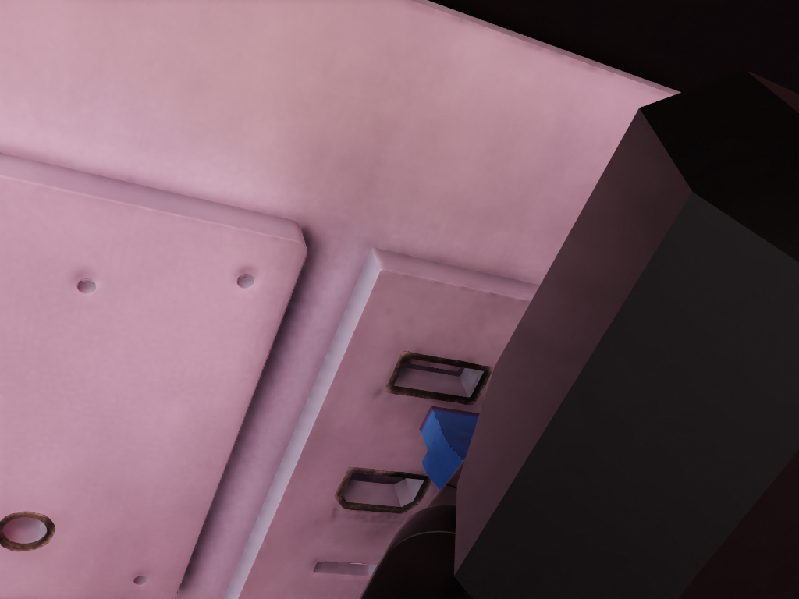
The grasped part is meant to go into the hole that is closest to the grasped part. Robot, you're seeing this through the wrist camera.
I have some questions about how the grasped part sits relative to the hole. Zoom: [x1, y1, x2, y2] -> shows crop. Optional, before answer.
[330, 320, 530, 520]
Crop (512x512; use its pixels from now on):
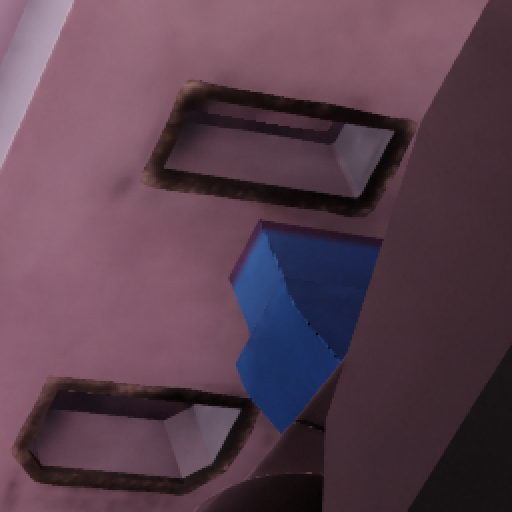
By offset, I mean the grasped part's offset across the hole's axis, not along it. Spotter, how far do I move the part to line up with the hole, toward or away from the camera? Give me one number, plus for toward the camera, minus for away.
-2 mm
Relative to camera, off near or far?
Near
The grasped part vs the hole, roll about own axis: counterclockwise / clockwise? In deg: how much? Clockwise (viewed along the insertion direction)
0.6° clockwise
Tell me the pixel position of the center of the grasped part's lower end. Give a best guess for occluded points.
(339,263)
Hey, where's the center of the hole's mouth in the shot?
(281,152)
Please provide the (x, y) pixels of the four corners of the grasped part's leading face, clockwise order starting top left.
(259,219), (448,249), (416,305), (228,278)
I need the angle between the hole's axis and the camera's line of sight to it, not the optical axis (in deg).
43.3
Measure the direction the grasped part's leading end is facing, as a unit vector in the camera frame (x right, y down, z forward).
[-0.25, -0.56, 0.79]
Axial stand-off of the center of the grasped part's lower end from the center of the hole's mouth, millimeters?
17 mm
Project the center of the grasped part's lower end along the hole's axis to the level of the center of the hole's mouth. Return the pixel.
(281,134)
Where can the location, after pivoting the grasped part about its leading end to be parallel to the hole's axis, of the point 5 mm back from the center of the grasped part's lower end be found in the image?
(358,304)
